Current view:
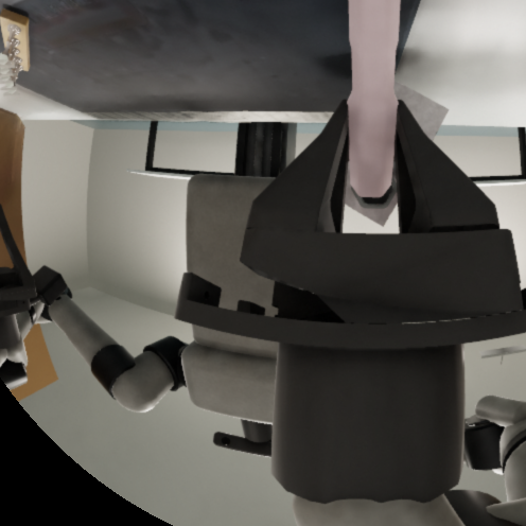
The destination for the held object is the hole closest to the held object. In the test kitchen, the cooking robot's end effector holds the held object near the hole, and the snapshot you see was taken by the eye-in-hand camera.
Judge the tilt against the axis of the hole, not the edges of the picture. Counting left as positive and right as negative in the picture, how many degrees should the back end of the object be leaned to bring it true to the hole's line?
3°
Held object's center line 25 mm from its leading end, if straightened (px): (367, 182)
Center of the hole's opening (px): (374, 187)
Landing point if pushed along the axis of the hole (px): (373, 187)
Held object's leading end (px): (370, 184)
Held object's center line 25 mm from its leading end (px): (371, 151)

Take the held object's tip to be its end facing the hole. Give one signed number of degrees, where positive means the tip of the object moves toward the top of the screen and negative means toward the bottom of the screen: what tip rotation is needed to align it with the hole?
40
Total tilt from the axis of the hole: 40°
